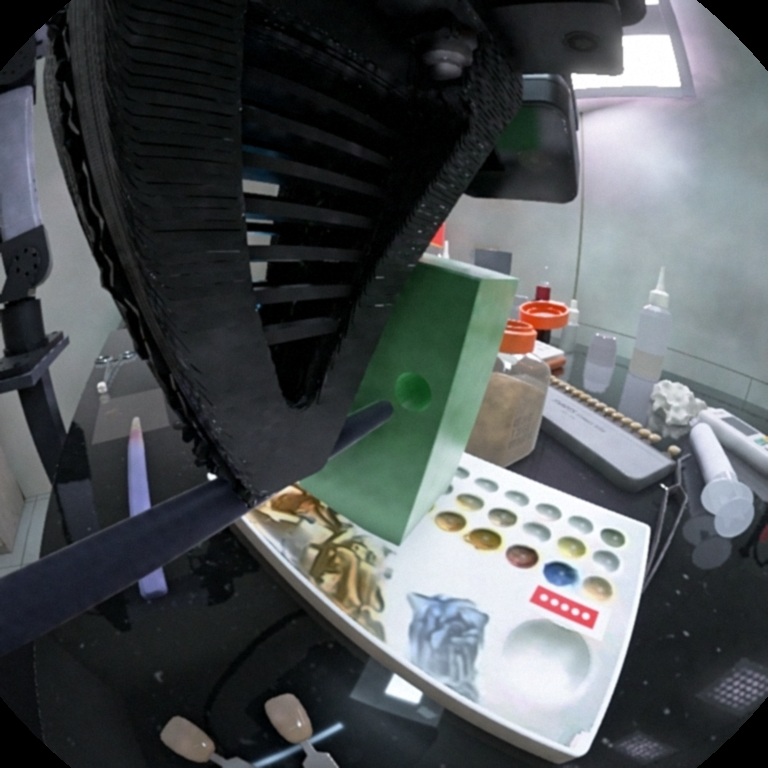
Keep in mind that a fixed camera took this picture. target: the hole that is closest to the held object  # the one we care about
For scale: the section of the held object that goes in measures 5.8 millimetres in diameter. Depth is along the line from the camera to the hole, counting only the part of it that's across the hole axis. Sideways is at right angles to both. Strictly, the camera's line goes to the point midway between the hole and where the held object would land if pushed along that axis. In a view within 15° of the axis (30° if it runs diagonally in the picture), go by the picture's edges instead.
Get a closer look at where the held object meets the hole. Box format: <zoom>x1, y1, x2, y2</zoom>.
<zoom>340, 340, 470, 470</zoom>
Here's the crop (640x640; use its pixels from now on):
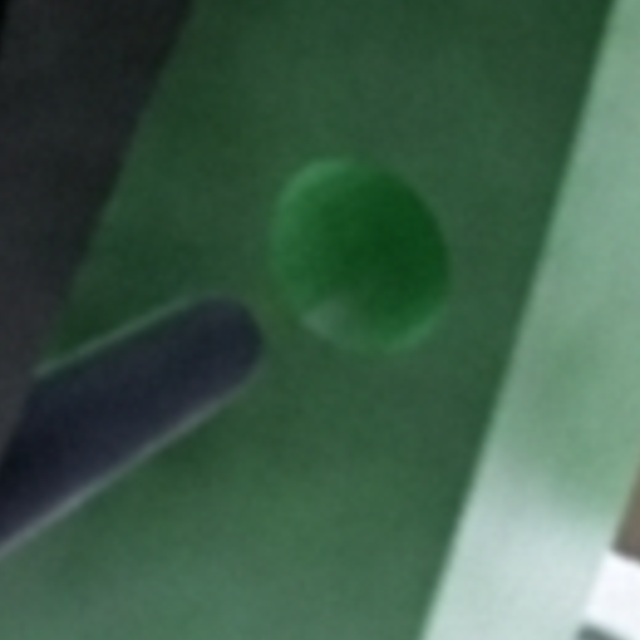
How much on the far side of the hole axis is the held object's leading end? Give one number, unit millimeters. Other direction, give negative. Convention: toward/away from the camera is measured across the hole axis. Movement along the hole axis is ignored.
5.5
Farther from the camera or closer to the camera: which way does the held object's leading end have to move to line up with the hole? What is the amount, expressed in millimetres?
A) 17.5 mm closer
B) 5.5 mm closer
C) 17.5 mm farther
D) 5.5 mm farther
B
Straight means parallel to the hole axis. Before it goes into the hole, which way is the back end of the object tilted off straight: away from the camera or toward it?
The back end is tilted 4° away from the camera.
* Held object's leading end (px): (236, 331)
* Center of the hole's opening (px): (357, 258)
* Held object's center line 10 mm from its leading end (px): (98, 411)
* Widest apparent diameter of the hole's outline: 203 px
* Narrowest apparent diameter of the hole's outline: 168 px
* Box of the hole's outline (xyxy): [269, 159, 450, 354]
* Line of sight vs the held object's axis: 43°
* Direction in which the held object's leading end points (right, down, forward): [0.59, -0.29, 0.75]
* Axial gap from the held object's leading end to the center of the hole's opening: 3.6 mm
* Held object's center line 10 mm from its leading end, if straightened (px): (111, 410)
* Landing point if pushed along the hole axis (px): (276, 306)
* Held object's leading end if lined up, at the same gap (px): (319, 282)
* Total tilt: 4°
